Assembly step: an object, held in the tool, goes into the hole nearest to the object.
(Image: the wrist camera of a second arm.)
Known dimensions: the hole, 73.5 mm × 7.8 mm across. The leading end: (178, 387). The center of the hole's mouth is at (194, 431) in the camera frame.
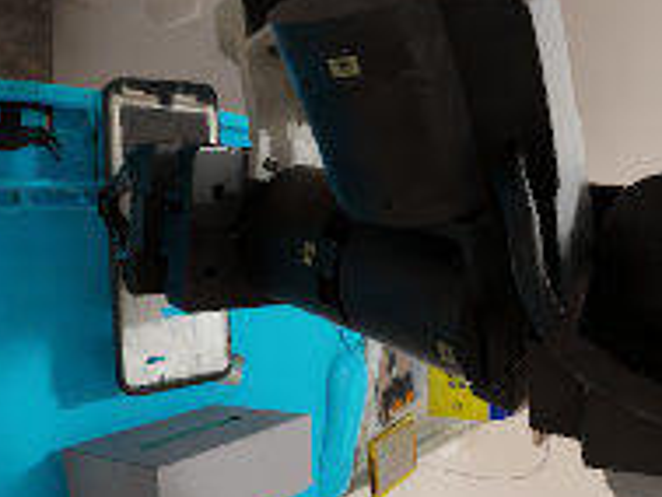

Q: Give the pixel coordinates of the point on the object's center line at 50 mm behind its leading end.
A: (171, 295)

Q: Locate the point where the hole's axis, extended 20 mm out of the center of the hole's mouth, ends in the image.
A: (192, 395)

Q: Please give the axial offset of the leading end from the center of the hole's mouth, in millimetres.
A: 25.3 mm

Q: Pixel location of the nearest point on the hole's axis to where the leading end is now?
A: (191, 386)

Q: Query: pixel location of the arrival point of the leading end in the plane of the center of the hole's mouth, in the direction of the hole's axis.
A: (181, 433)

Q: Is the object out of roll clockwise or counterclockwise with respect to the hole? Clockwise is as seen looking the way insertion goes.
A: Clockwise
